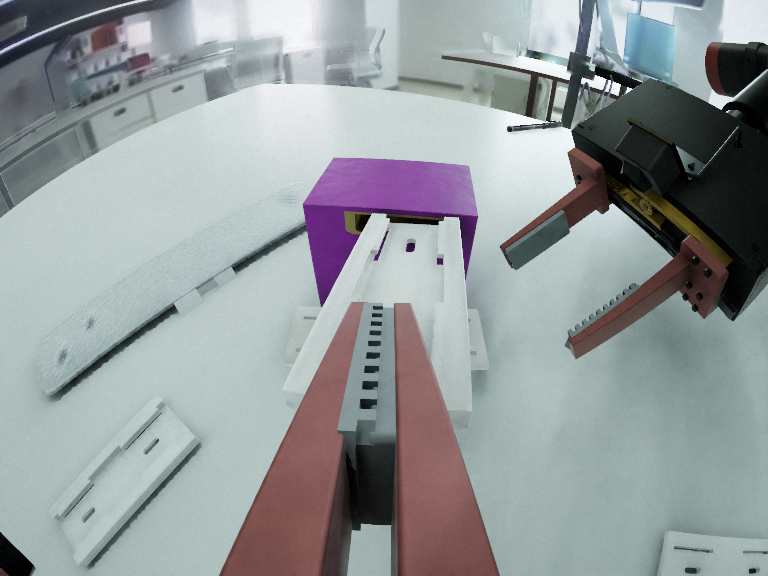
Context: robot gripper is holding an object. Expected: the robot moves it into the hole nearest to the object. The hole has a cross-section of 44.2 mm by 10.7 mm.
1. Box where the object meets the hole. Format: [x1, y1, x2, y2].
[300, 160, 540, 400]
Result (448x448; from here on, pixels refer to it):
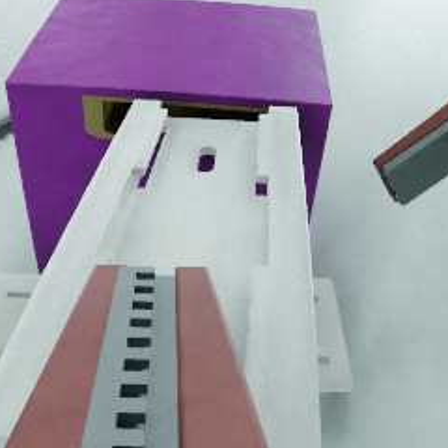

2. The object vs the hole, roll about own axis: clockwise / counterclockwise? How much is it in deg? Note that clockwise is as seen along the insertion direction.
counterclockwise, 3 degrees

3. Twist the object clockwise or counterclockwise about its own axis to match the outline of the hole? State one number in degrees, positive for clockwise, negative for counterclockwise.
3

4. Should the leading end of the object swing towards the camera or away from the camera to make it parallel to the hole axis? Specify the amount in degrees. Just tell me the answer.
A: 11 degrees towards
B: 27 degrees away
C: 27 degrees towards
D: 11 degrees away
A

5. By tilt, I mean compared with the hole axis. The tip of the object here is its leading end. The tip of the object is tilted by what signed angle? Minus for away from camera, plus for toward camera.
-11°

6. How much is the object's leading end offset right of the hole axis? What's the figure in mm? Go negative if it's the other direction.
6.7

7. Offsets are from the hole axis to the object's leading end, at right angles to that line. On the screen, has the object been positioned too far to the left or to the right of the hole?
It has been positioned too far to the right.

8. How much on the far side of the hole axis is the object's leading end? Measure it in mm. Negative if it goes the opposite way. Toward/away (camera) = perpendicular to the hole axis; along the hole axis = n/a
-6.2

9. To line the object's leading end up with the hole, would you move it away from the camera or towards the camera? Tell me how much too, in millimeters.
away, 6.2 mm

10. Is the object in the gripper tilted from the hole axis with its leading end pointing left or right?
right
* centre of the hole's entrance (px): (186, 123)
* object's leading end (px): (214, 114)
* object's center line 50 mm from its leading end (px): (193, 215)
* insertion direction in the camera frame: [0.14, -0.69, 0.71]
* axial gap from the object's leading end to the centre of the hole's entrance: 3.1 mm
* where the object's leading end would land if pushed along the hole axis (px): (215, 108)
